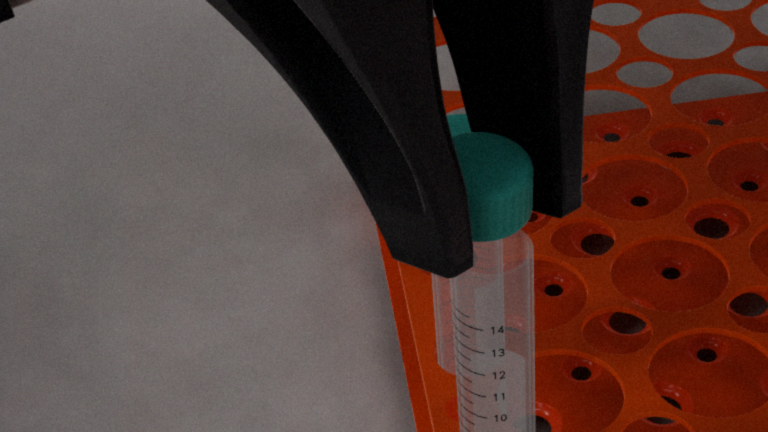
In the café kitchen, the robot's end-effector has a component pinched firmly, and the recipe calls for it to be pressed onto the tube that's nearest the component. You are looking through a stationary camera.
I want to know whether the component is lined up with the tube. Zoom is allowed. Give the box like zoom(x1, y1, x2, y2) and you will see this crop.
zoom(360, 130, 570, 340)
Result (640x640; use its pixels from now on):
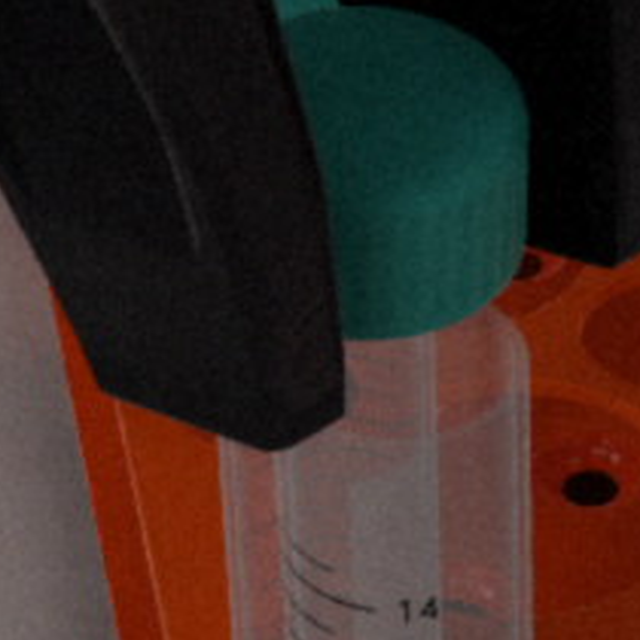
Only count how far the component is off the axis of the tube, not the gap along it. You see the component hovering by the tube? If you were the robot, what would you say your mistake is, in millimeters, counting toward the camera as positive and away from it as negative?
-1.4 mm
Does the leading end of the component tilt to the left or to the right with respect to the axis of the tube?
left
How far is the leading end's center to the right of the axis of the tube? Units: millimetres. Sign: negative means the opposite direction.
-2.2
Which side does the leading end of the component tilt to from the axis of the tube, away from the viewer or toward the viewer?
away
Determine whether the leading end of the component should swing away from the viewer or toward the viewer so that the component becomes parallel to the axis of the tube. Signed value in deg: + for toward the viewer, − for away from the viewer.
4
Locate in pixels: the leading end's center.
(357, 228)
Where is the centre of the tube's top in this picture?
(397, 362)
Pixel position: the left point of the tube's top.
(266, 367)
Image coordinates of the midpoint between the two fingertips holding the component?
(403, 323)
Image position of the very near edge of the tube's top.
(402, 448)
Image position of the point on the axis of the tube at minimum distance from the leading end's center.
(392, 240)
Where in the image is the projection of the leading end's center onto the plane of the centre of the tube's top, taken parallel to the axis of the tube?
(363, 350)
